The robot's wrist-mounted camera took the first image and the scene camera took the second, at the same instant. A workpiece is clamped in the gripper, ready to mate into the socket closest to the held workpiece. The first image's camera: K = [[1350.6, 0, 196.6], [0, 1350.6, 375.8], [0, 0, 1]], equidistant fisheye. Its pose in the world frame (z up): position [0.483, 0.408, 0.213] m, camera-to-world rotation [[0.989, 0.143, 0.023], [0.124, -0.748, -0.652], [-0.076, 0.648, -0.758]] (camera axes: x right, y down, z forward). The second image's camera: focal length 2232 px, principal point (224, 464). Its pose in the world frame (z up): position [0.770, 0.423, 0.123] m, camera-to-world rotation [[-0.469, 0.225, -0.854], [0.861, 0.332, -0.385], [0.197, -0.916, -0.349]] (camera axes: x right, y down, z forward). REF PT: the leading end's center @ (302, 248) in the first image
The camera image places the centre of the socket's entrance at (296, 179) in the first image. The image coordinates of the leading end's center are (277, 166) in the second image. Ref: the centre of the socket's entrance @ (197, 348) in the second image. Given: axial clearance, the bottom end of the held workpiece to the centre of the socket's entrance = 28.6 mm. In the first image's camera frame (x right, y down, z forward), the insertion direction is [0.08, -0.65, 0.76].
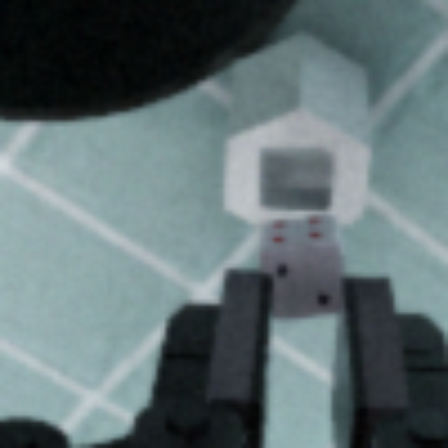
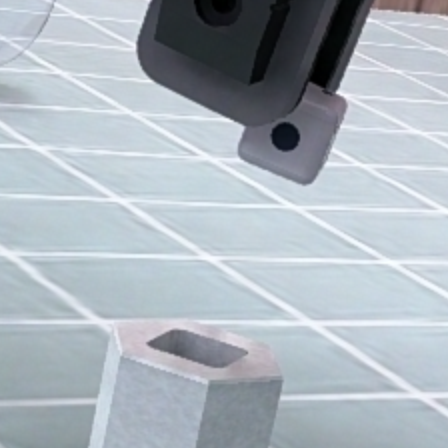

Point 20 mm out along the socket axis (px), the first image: (294, 250)
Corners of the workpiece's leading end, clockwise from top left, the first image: (257, 217), (337, 207), (347, 279), (269, 288)
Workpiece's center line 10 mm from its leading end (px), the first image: (303, 280)
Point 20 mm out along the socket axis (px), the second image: (225, 212)
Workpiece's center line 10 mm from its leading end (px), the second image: (304, 98)
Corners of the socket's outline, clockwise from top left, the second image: (141, 344), (175, 327), (252, 351), (220, 370)
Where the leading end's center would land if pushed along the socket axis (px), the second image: (235, 362)
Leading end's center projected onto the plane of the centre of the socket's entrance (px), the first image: (305, 146)

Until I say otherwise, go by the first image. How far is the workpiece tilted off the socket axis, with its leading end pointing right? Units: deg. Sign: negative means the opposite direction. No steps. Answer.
-1

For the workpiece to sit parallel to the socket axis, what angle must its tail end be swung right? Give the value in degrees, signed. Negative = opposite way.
-1

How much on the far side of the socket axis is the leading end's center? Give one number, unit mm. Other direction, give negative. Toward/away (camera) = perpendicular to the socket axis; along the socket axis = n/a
-6.3

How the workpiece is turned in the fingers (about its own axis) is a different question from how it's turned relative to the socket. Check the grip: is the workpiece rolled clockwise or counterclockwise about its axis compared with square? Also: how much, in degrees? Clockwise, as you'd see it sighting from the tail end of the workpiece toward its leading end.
Counterclockwise, 11 deg

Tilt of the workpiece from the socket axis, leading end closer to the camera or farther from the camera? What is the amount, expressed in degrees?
Farther, 9 deg

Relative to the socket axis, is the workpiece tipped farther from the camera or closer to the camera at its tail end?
Closer

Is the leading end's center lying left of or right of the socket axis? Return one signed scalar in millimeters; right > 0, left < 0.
1.3

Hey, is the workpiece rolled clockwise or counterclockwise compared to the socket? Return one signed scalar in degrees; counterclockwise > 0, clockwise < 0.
12

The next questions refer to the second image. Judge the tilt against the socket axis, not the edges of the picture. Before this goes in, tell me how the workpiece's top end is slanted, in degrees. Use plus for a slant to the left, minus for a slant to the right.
-9°

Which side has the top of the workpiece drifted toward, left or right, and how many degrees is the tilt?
Right, 9°
